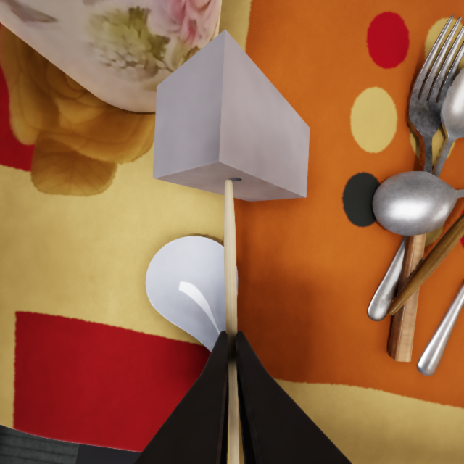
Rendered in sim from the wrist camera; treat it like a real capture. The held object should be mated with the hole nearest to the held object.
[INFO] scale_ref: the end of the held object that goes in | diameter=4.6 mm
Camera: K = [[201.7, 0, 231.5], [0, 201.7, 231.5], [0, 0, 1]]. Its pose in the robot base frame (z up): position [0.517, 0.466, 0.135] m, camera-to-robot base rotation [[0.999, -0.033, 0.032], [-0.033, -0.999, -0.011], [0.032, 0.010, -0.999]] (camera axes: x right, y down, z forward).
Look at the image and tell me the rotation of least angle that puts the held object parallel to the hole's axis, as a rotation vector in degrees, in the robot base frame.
[-15, 1, -4]
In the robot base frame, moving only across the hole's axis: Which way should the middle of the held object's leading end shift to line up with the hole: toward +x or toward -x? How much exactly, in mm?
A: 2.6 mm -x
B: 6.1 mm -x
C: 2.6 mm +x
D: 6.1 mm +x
C
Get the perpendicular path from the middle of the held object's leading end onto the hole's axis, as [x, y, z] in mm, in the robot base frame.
[2.6, -0.2, -2.1]
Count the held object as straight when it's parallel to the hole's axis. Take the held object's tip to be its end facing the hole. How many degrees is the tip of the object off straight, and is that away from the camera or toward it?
15°, toward the camera
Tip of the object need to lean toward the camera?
No
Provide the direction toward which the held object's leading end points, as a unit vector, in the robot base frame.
[0.00, 0.97, 0.26]
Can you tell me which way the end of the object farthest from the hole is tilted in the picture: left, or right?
Right
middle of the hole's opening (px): (235, 179)
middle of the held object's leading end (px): (228, 179)
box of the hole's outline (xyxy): [228, 177, 241, 181]
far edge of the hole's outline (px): (235, 181)
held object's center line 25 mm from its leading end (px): (229, 242)
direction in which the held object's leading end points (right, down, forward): [-0.02, -0.96, -0.27]
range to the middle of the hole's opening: 8.1 cm
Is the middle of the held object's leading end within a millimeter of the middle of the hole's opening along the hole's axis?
yes
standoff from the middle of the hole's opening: 0.8 mm
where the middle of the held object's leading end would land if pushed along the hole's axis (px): (228, 177)
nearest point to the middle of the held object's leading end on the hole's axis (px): (235, 181)
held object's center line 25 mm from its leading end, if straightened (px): (225, 246)
